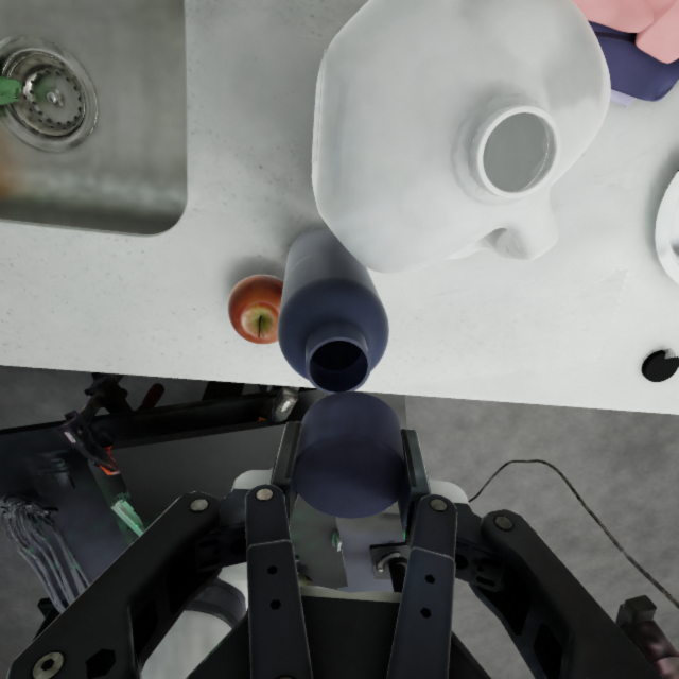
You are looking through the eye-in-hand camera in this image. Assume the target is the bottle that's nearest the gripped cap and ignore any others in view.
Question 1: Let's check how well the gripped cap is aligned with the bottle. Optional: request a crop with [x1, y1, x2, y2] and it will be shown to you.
[250, 320, 470, 540]
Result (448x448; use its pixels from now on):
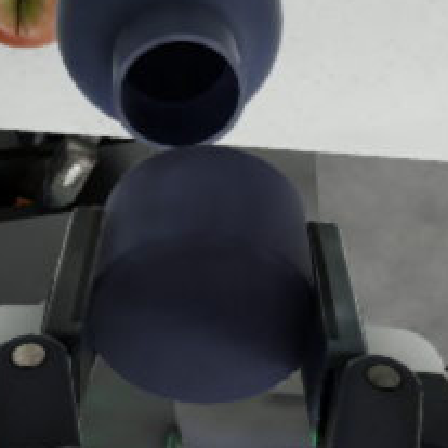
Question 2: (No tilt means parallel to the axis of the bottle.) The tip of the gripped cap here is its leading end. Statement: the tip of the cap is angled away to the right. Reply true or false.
true
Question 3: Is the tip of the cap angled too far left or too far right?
Too far right
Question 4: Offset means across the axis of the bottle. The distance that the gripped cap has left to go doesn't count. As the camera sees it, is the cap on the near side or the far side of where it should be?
the near side
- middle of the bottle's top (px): [179, 95]
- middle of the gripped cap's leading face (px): [205, 226]
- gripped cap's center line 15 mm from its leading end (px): [203, 277]
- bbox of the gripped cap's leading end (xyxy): [103, 141, 308, 303]
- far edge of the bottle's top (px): [188, 152]
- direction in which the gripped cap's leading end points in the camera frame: [0.04, -0.47, 0.88]
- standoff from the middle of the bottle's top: 61.8 mm
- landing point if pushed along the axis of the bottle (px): [183, 86]
